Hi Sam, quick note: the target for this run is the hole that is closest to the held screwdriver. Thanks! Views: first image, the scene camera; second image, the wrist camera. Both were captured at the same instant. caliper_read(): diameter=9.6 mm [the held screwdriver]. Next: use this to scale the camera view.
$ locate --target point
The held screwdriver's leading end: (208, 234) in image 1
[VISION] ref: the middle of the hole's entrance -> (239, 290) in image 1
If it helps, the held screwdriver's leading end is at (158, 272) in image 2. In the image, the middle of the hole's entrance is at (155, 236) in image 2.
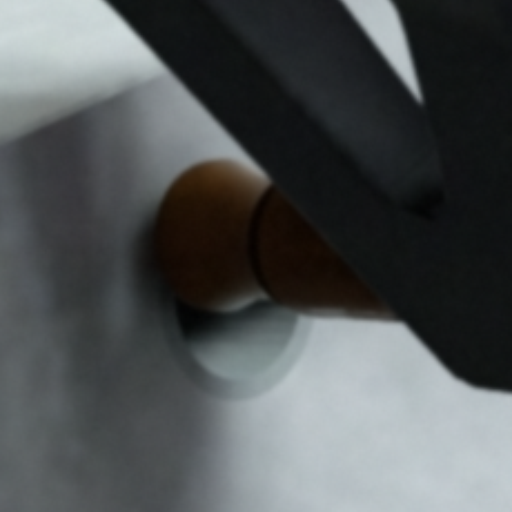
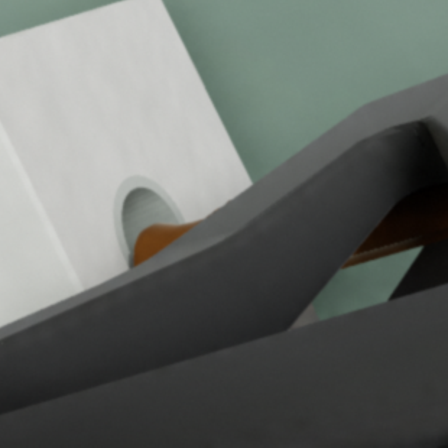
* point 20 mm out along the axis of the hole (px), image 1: (468, 300)
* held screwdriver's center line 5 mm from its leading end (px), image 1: (259, 237)
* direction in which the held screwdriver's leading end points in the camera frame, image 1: [-0.68, -0.01, 0.73]
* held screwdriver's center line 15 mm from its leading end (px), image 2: (285, 233)
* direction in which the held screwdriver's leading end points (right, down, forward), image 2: [-0.87, 0.33, 0.37]
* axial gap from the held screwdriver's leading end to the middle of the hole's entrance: 1 mm
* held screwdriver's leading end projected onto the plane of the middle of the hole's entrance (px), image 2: (147, 276)
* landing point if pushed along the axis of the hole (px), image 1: (193, 233)

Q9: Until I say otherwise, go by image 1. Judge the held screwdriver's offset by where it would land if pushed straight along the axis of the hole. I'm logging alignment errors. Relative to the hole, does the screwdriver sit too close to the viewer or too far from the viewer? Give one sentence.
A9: It sits too close to the viewer.

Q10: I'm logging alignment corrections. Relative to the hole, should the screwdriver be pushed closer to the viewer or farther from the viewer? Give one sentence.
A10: It should be pushed farther from the viewer.

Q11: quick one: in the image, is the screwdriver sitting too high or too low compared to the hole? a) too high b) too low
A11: a

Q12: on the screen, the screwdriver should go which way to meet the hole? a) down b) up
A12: a

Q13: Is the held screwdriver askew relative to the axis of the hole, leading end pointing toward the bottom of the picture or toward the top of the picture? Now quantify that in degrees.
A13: 0.9 deg up

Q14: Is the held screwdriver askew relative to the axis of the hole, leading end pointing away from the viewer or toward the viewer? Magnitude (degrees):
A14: 4.6 deg away

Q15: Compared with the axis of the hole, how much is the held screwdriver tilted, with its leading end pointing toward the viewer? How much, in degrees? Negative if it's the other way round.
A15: -4.6
